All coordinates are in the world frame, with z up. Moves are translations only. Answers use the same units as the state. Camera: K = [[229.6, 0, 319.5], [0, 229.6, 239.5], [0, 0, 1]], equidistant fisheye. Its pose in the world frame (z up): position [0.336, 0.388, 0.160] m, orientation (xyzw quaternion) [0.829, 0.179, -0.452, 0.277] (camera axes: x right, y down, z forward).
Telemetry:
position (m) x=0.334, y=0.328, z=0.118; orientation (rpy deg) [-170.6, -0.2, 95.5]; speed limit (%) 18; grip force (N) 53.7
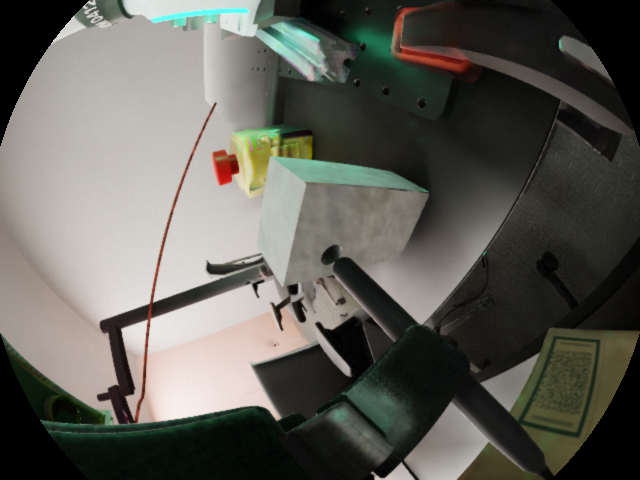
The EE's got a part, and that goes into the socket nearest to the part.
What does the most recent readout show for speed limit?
18%
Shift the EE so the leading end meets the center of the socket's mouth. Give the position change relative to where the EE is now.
x=-0.009, y=-0.004, z=-0.003
